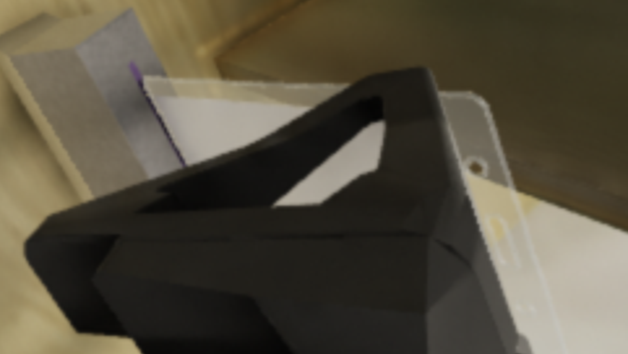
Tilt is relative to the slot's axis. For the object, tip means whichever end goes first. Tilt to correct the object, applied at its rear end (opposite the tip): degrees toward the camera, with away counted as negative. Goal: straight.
-6°
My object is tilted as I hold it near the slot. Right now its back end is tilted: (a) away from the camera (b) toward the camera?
b
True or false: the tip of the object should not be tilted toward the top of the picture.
True
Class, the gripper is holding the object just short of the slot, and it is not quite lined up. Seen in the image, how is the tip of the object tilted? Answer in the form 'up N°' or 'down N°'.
up 4°
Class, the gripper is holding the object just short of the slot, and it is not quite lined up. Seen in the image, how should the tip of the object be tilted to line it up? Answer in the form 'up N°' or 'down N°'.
down 4°
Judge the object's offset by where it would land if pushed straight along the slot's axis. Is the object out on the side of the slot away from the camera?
No
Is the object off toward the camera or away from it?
toward
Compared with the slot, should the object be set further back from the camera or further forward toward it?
Further back
